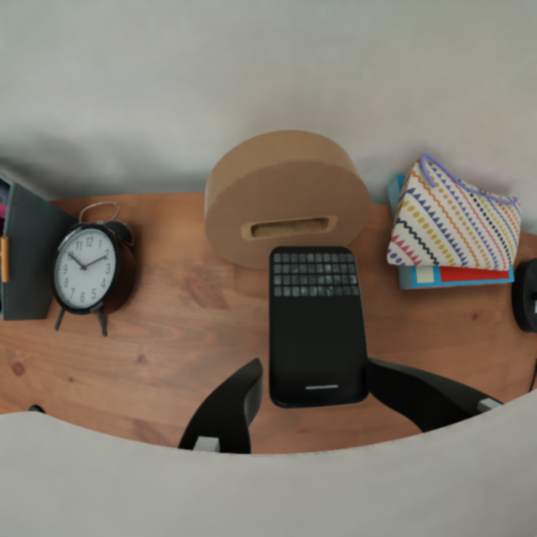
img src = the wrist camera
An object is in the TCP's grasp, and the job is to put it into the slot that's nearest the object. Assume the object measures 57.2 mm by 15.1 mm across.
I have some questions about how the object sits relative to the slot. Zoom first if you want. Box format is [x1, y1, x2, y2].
[170, 90, 480, 400]
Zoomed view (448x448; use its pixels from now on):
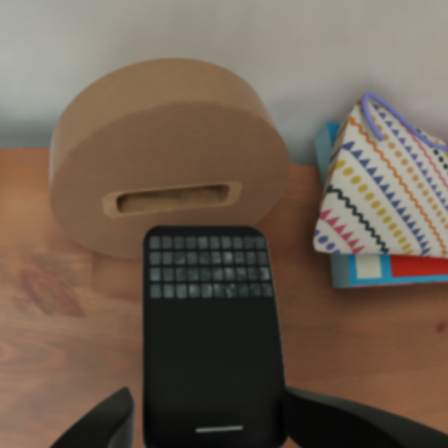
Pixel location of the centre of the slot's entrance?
[173, 198]
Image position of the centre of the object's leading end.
[203, 230]
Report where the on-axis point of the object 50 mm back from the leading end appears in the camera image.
[211, 334]
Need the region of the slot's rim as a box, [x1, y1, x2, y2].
[116, 184, 229, 213]
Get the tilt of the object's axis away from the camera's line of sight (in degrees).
60°
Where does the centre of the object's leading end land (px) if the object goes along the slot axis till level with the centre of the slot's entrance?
[192, 187]
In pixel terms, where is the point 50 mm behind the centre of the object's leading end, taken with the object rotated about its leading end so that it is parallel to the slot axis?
[228, 331]
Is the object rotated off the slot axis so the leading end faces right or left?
Right
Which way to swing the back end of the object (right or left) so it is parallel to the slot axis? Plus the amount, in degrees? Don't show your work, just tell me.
Right, 8°
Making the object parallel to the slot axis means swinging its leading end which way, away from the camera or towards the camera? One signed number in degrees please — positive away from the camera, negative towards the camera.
1
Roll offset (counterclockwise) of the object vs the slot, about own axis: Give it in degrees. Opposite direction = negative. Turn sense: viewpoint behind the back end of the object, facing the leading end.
0
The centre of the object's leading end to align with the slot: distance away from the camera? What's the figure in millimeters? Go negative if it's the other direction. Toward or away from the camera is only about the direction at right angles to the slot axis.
5.4
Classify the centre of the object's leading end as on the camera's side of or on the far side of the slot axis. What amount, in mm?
Camera's side, 5.4 mm
